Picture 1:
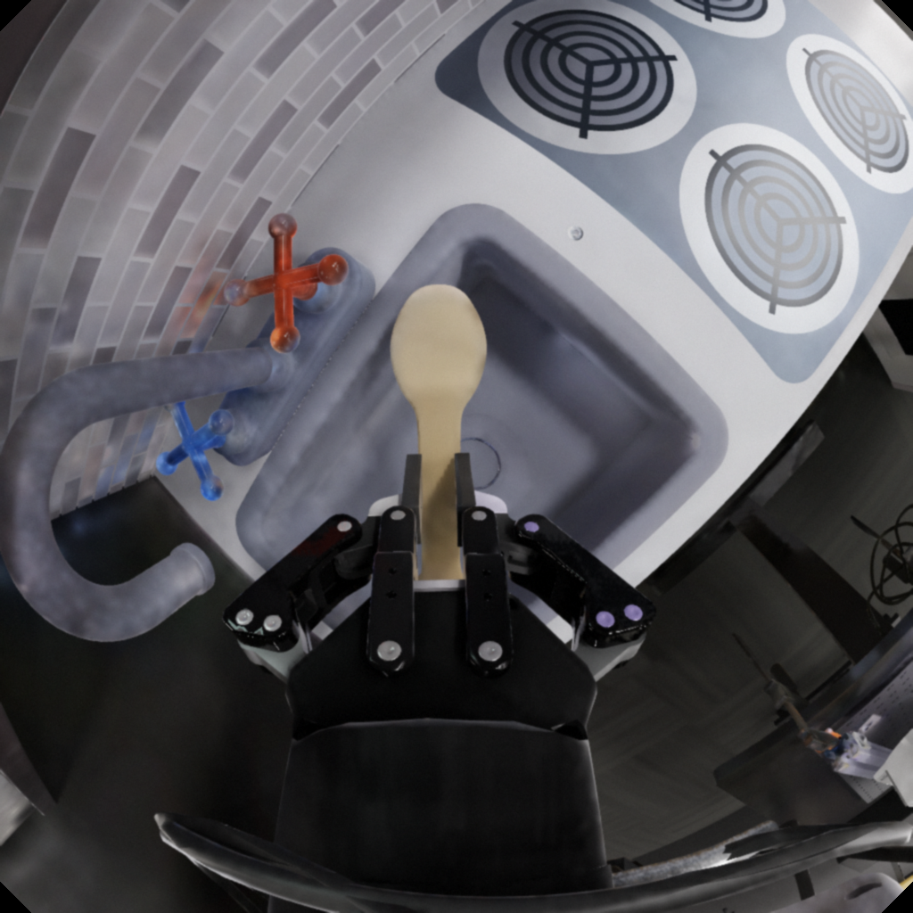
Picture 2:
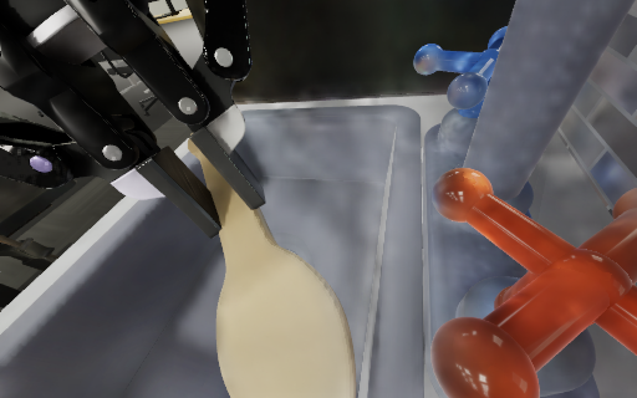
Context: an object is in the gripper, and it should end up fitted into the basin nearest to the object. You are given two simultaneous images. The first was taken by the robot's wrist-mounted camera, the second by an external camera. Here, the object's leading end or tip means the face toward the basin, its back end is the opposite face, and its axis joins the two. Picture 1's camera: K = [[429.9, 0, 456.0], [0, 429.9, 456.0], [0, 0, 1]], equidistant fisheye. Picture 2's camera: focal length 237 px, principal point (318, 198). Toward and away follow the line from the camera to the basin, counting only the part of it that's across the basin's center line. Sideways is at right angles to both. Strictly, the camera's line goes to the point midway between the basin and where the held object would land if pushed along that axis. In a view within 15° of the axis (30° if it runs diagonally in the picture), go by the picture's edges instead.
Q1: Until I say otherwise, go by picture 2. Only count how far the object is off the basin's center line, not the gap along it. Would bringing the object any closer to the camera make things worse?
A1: Yes
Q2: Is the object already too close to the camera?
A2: Yes
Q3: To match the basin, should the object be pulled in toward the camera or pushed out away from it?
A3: Pushed out
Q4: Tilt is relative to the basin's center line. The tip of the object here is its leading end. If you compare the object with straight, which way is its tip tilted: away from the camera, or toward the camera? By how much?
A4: Away from the camera, 6 degrees
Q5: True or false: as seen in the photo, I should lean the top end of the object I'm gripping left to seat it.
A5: False
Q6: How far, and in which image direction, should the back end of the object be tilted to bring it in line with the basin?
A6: 13° to the right
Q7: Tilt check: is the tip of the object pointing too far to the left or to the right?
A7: right
